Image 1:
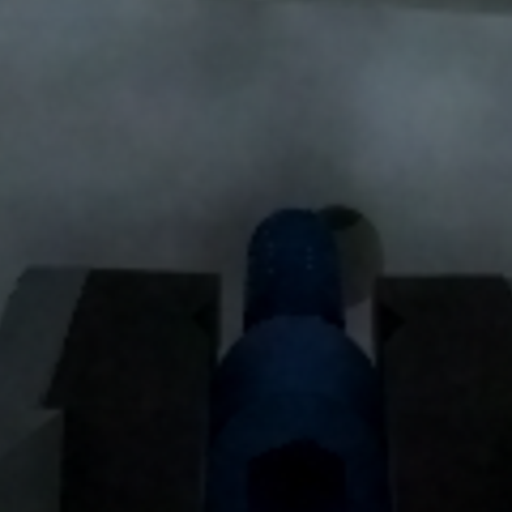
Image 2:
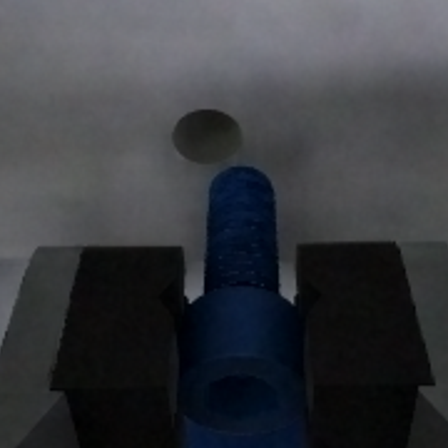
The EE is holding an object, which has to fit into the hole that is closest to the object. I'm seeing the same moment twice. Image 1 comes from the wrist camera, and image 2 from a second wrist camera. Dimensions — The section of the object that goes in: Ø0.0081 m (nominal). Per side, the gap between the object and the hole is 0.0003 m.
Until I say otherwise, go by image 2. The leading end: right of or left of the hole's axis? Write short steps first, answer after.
Leading end at (241,191), hole at (207,138)
Gap along the axis ≈ 6.2 mm
Pushed straight in, it lands at (240,159)
Its miss has a component of 33.7 px right
Scale that way ≈ 7.6 px/mm
Offset = 33.7 / 7.6 = 4.4 mm
=> right

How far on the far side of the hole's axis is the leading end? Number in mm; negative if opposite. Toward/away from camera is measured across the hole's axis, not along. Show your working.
Image 2: leading end at (241,191), hole at (207,138)
Image 1: leading end at (292,253), hole at (337,258)
Let g be the gap along the axis, d the offset away from image 2's camera, and s the offset to the right in image 2
s ≈ 4.4 mm
In image 2 it looks 6.4 mm out along the axis: 0.62 g + 0.79 d - 0.03 s = 6.4
In image 1 it looks -0.5 mm out along the axis: 0.47 g - 0.88 d - 0.1 s = -0.5
Solving: g = 6.2 mm, d = 3.4 mm
=> 3.4

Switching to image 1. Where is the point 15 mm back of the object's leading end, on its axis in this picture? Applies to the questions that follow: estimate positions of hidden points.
(294,365)

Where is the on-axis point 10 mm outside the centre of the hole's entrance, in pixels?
(342,325)

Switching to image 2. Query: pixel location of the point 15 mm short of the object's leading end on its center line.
(241,287)

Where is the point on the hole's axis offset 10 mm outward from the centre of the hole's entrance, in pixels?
(205,190)

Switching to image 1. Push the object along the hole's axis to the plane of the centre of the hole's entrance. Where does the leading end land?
(293,216)
